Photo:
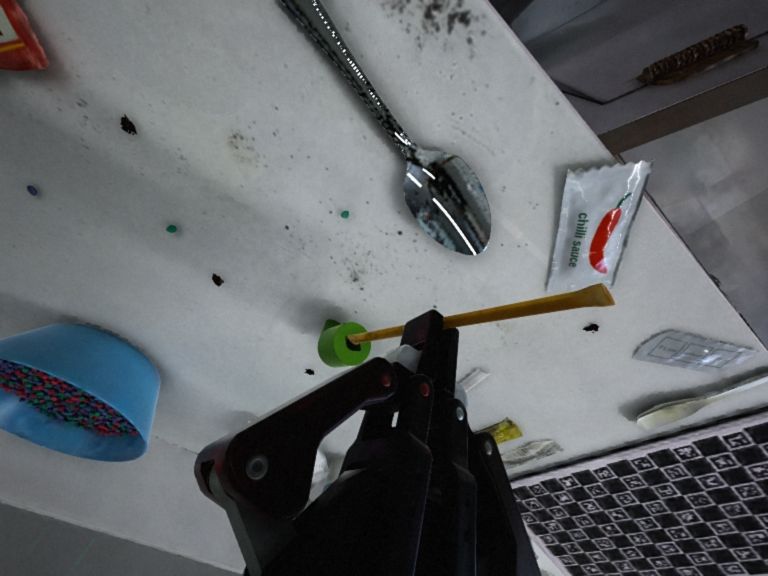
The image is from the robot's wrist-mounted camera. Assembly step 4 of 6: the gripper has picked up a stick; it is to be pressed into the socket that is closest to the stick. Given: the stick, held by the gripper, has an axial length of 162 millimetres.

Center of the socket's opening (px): (353, 343)
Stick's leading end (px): (352, 339)
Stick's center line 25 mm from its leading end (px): (370, 336)
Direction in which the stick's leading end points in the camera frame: [-0.57, 0.22, 0.80]
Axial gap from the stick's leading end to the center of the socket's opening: 14 mm
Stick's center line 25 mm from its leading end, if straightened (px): (371, 335)
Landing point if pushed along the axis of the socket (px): (342, 342)
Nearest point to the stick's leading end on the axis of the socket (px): (362, 341)
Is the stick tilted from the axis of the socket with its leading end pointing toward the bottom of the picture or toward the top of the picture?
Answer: Up
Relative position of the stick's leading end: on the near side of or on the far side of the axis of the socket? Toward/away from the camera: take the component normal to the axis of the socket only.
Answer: Near side
